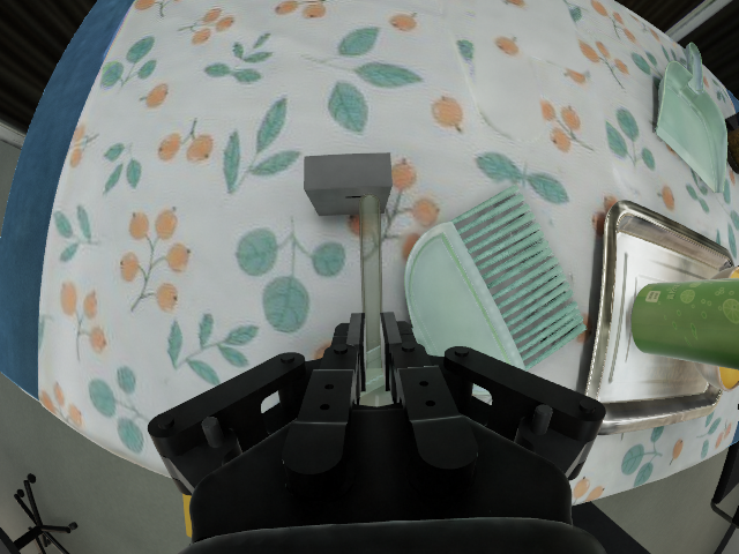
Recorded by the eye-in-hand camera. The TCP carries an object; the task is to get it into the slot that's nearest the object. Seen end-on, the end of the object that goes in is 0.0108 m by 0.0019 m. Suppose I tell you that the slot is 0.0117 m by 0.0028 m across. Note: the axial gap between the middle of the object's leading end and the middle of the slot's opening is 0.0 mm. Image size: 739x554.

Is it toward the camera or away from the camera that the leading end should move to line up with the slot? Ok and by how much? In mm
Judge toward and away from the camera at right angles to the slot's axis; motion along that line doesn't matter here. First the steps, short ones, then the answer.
Leading end at [369, 193], slot at [356, 196]
Gap along the axis ≈ 0.0 mm
Pushed straight in, it lands at [369, 193]
Its miss has a component of 2.7 px toward the camera
Scale that way ≈ 0.57 px/mm
Offset = 2.7 / 0.57 = 4.7 mm
Answer: away, 4.7 mm

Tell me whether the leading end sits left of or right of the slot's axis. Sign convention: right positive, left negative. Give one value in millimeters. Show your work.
Leading end at [369, 193], slot at [356, 196]
Gap along the axis ≈ 0.0 mm
Pushed straight in, it lands at [369, 193]
Its miss has a component of 12.6 px right
Scale that way ≈ 1.98 px/mm
Offset = 12.6 / 1.98 = 6.4 mm
Answer: 6.4

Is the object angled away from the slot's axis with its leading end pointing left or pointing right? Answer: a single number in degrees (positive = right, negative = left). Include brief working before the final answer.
Leading end at [369, 193]
50 mm back along its center line: [372, 294]
If it were straight, that would be at [373, 294]
The difference has a component of 1.3 px left
At about 2.07 px/mm, that's 1.3 / 2.07 = 0.6 mm
Its back end leans asin(0.6 / 50) = 1° that way, so its leading end points right
Answer: 1

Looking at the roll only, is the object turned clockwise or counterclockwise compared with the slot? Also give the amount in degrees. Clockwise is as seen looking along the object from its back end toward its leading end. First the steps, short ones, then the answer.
Across its leading end, its midline runs from [361, 194] to [377, 193]
Matched to the slot, that would run from [361, 193] to [377, 193]
So it's rolled about 1° counterclockwise
Answer: counterclockwise, 1°

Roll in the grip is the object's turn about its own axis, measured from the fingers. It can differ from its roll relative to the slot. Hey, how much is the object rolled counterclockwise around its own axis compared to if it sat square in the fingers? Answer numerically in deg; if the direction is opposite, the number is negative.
0

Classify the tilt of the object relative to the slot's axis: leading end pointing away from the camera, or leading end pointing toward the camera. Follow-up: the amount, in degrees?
toward, 1°
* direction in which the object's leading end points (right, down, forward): [-0.03, -1.00, 0.02]
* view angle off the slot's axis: 73°
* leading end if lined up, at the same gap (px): [356, 197]
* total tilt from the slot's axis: 1°
